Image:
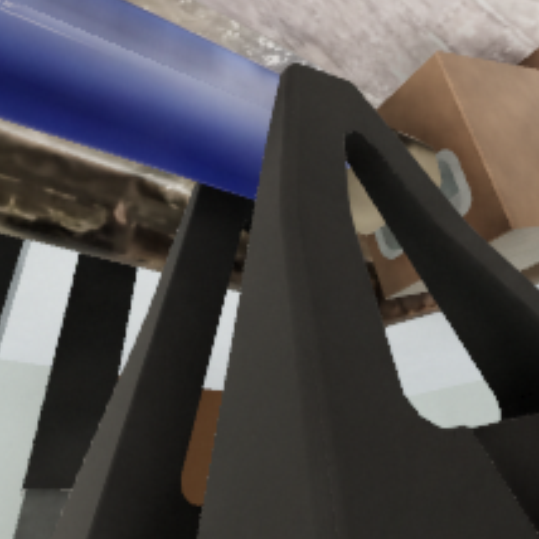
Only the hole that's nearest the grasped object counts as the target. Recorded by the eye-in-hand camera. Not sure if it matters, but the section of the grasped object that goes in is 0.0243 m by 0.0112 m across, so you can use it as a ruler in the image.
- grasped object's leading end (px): (401, 192)
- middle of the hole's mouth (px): (415, 206)
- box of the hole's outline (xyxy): [377, 159, 461, 250]
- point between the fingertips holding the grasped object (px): (277, 118)
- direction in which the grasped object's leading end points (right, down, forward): [0.77, 0.30, 0.57]
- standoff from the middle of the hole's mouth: 4.8 mm
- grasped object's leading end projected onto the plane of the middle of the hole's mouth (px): (417, 192)
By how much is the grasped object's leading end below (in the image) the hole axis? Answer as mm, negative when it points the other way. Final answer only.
-3.1
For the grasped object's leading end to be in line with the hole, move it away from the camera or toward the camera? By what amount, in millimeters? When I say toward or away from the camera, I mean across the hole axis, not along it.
away, 0.9 mm
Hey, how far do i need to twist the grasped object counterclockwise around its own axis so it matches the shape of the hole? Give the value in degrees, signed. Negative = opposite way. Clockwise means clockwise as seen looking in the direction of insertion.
-4
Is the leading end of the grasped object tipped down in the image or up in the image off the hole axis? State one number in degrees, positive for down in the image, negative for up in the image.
+18
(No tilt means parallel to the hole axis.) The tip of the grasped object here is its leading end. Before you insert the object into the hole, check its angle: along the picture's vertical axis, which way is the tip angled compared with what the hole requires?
Down
